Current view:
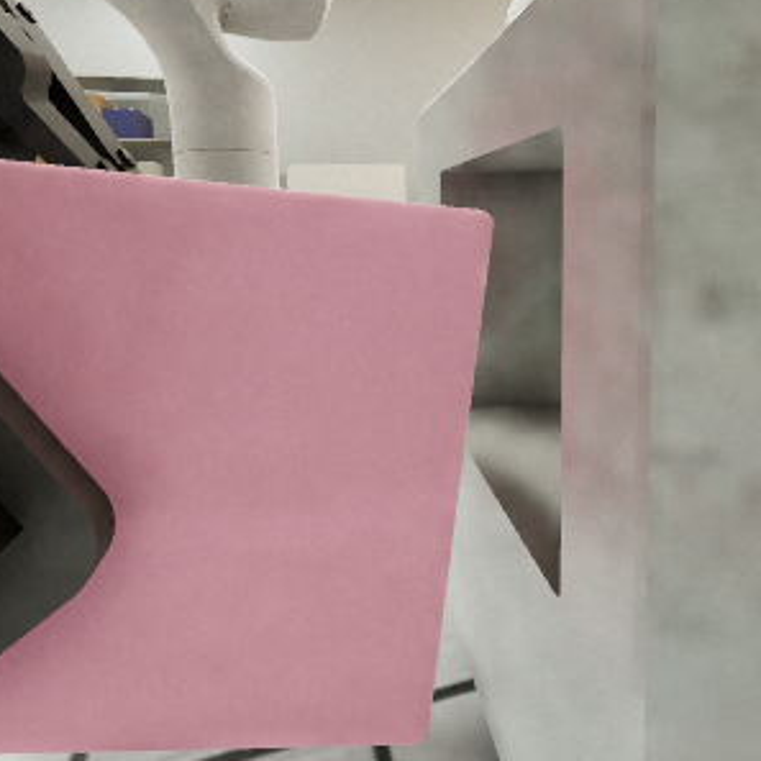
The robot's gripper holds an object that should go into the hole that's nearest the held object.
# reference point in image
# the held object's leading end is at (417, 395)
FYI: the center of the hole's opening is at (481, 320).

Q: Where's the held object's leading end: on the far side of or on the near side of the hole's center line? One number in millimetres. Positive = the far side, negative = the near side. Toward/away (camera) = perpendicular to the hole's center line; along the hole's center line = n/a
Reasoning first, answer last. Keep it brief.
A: Leading end at (417, 395), hole at (481, 320)
Gap along the axis ≈ 12.3 mm
Pushed straight in, it lands at (500, 388)
Its miss has a component of 11.1 px to the near side
Scale that way ≈ 2.13 px/mm
Offset = 11.1 / 2.13 = 5.2 mm
=> -5.2
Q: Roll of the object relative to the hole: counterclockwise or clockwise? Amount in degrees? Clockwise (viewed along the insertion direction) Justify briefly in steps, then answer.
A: Across its leading end, its midline runs from (395, 568) to (439, 219)
Matched to the hole, that would run from (394, 563) to (441, 219)
So it's rolled about 2° counterclockwise
=> counterclockwise, 2 deg
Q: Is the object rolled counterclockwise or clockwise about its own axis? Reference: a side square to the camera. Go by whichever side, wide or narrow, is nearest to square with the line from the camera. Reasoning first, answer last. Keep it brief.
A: Across its leading end, its midline runs from (395, 568) to (439, 219)
Square to the camera, that would run from (404, 600) to (428, 228)
So it's rolled about 18° clockwise
=> clockwise
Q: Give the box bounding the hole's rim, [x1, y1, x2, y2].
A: [439, 124, 563, 604]
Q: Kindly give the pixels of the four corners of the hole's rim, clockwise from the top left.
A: (439, 169), (563, 124), (561, 604), (443, 412)
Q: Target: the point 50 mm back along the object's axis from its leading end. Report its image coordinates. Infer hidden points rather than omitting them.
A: (41, 362)
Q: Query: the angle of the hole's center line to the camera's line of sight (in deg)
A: 72 deg
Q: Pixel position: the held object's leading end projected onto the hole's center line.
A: (406, 324)
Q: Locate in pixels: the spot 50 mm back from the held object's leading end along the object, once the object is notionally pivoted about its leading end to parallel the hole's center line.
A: (34, 424)
